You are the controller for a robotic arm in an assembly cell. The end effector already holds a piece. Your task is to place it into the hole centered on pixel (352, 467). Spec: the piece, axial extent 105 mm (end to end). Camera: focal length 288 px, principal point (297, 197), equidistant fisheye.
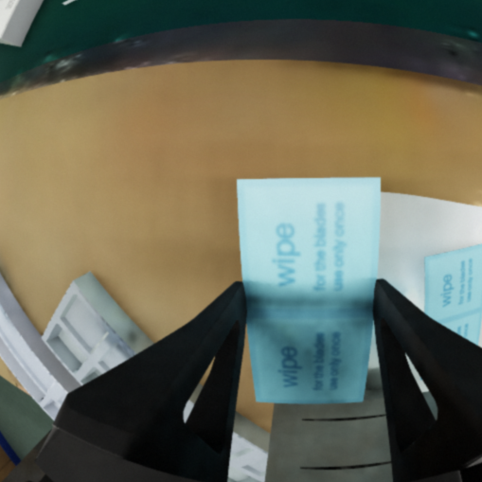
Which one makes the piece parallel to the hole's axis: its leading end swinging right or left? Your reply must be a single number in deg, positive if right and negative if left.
-1
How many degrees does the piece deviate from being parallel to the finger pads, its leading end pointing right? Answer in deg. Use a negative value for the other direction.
0
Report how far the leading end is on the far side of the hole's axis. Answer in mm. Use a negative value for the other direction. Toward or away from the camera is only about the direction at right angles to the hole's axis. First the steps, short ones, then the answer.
Leading end at (309, 403), hole at (352, 467)
Gap along the axis ≈ 31.0 mm
Pushed straight in, it lands at (309, 430)
Its miss has a component of 33.3 px away from the camera
Scale that way ≈ 1.56 px/mm
Offset = 33.3 / 1.56 = 21.3 mm
Final answer: +21.3
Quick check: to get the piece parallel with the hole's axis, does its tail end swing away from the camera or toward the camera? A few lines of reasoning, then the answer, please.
Leading end at (309, 403)
50 mm back along its center line: (309, 319)
If it were straight, that would be at (308, 332)
The difference has a component of 14.9 px away from the camera
At about 1.73 px/mm, that's 14.9 / 1.73 = 8.6 mm
Its tail end leans asin(8.6 / 50) = 10° that way, so its leading end points toward the camera
Final answer: toward
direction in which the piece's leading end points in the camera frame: [0.02, 0.99, 0.12]
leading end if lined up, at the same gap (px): (359, 445)
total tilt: 10°
